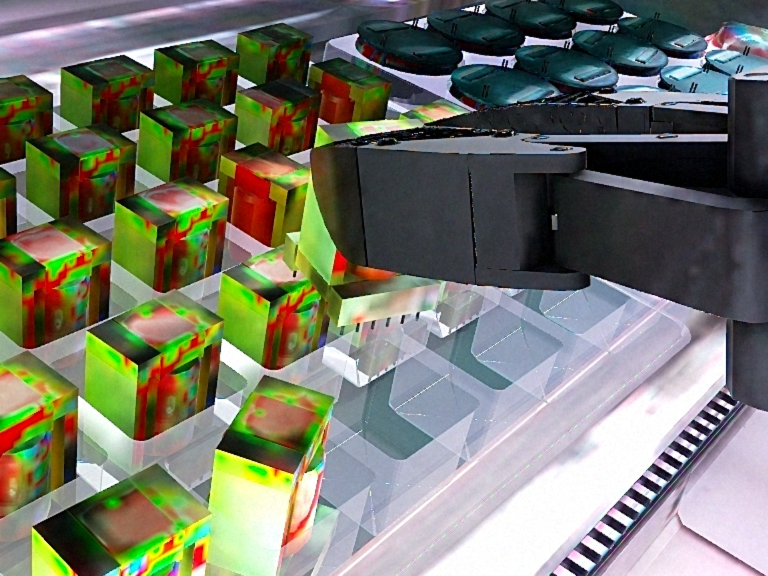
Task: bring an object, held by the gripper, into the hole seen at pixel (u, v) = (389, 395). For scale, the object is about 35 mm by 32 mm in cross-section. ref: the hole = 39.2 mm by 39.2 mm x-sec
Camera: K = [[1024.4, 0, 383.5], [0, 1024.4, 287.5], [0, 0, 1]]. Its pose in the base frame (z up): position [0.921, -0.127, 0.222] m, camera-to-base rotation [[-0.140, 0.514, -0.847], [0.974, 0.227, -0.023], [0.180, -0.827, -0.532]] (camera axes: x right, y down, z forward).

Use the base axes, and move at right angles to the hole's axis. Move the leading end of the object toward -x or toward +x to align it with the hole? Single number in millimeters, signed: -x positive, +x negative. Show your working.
Move to the right ≈ 16.2 mm, along [-0.03, 1.00, 0.00]
Move away from the viewer ≈ -15.0 mm, along [-1.00, -0.03, 0.00]
x: 16.2 × -0.03 + -15.0 × -1.0 = 14.5 mm
=> -14.5

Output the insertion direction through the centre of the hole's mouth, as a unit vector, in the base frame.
[0.00, 0.00, -1.00]

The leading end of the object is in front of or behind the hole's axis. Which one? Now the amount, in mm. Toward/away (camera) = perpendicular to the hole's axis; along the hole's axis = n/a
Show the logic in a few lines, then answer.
Leading end at [354, 298], hole at [389, 395]
Gap along the axis ≈ 20.7 mm
Pushed straight in, it lands at [343, 354]
Its miss has a component of 30.5 px away from the viewer
Scale that way ≈ 2.03 px/mm
Offset = 30.5 / 2.03 = 15.0 mm
=> Behind, 15.0 mm

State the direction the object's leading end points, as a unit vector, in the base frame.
[0.00, 0.00, -1.00]

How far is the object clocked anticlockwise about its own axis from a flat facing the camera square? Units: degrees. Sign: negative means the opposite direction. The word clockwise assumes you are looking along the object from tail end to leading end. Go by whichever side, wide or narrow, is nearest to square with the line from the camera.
+35

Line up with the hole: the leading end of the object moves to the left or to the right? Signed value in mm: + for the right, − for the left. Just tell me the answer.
+16.2

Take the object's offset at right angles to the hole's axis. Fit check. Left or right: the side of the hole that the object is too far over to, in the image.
Left

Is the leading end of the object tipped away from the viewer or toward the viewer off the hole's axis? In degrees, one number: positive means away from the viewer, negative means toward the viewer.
0

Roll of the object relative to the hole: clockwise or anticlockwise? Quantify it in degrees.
Clockwise, 20°

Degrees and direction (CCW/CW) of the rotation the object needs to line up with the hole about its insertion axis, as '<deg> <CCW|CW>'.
20 CCW

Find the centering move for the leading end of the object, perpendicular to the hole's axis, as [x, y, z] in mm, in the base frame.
[14.6, 16.6, 0.0]
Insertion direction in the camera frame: [-0.18, 0.83, 0.53]
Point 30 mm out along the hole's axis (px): [409, 311]
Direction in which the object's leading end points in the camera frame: [-0.18, 0.83, 0.53]
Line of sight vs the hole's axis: 52°
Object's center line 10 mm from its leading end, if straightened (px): [359, 269]
